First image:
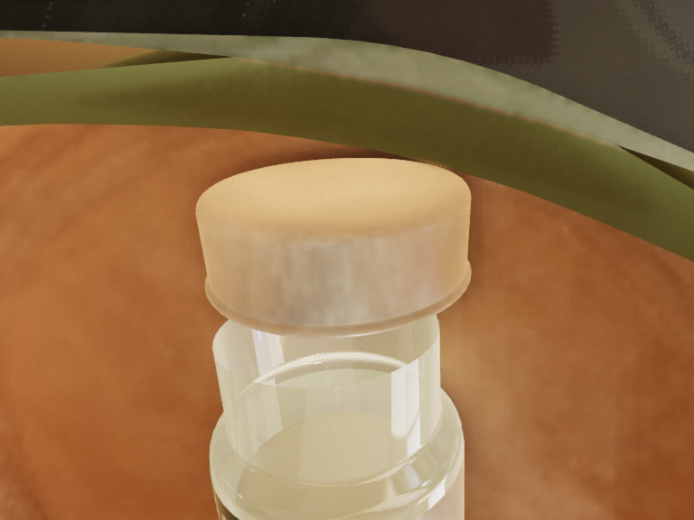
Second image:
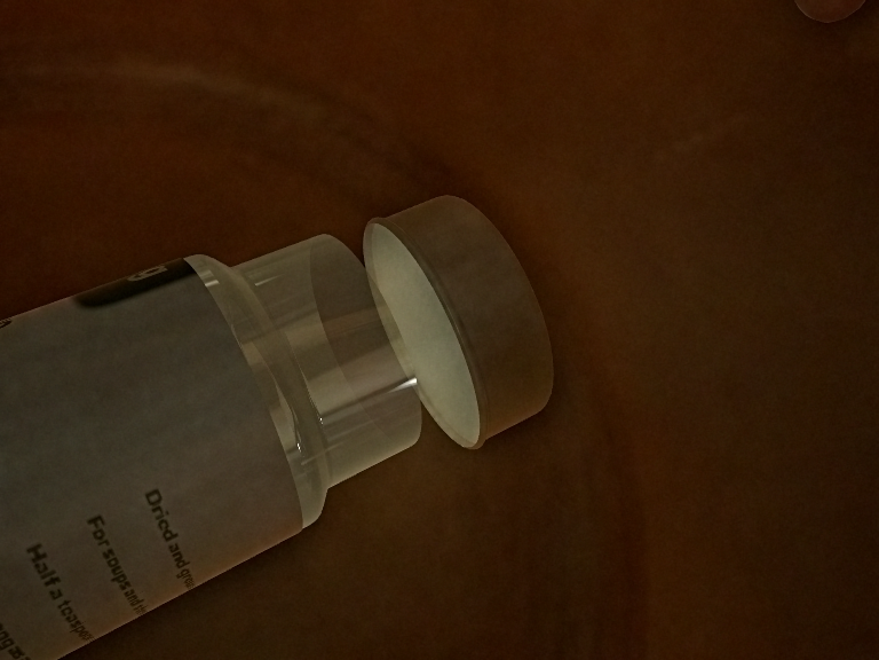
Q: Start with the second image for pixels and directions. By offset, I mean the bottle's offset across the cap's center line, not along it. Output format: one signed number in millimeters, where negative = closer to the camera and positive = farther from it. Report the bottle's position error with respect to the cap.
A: -1.3
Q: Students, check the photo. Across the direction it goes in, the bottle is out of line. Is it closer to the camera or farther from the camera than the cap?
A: Closer
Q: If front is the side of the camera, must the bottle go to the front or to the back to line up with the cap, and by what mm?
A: To the back, 1.3 mm.
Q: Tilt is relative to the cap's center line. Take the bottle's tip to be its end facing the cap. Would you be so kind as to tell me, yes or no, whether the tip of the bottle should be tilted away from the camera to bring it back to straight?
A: No
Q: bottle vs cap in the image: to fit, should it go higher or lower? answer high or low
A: low
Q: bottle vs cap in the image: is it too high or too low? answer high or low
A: high
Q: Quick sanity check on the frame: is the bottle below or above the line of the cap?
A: Above
